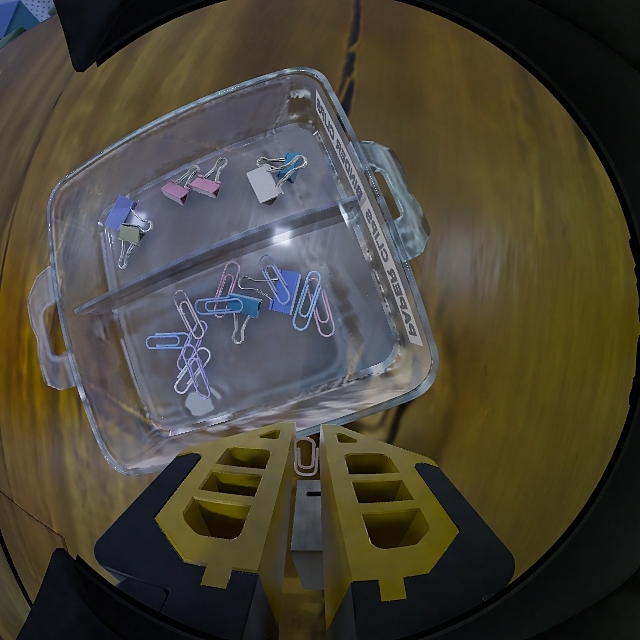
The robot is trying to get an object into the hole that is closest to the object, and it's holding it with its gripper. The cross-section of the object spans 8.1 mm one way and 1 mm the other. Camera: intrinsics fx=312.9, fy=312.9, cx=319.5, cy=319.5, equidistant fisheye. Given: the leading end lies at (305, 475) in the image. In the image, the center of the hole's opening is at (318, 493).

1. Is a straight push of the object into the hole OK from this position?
Not yet. Tilt the object's back end 4 degrees left and 19 degrees farther from the camera, pivoting on its leading end. Shift the object 3.8 mm right and 8.0 mm closer to the camera. Then push it straight in.

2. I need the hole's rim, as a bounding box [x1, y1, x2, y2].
[305, 491, 332, 496]

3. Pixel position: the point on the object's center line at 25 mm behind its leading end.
(306, 443)

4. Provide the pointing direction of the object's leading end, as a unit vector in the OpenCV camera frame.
[-0.04, 0.78, 0.62]

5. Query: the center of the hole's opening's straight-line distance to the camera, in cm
11.7 cm

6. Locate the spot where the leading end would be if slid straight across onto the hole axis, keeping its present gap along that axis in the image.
(318, 490)

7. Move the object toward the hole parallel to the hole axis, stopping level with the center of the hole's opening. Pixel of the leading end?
(306, 479)

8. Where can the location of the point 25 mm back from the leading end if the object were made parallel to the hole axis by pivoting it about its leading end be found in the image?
(298, 425)
